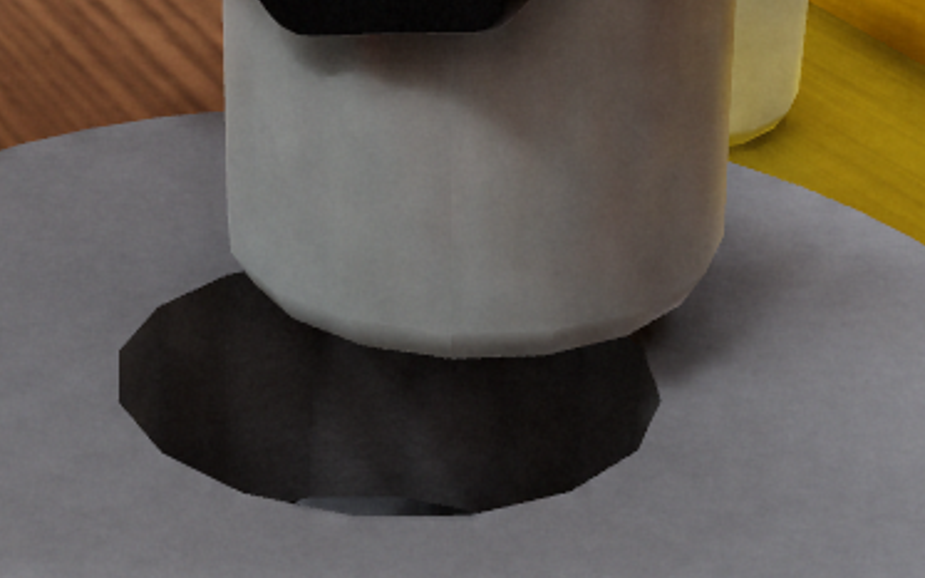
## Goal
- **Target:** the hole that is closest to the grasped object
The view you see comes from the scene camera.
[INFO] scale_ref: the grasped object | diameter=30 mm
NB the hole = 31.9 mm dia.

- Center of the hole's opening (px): (386, 375)
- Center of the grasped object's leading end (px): (471, 259)
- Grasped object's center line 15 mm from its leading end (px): (474, 32)
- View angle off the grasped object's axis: 65°
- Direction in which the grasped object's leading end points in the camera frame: [0.02, 0.92, 0.38]
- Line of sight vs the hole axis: 62°
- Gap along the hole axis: 3.5 mm
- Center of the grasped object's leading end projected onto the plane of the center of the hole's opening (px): (469, 310)
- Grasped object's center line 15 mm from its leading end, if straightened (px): (484, 34)
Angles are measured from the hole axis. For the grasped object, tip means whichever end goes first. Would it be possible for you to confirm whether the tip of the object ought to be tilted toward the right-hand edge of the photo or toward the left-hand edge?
It ought to be tilted toward the left-hand edge.
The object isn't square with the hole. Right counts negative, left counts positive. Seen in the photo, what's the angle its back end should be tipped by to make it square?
-2°
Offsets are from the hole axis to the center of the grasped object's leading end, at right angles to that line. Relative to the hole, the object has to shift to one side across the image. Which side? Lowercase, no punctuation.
left
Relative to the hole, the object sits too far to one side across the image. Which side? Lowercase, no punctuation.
right
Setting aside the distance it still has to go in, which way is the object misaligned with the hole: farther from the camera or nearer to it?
Farther
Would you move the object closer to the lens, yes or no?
Yes
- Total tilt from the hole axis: 2°
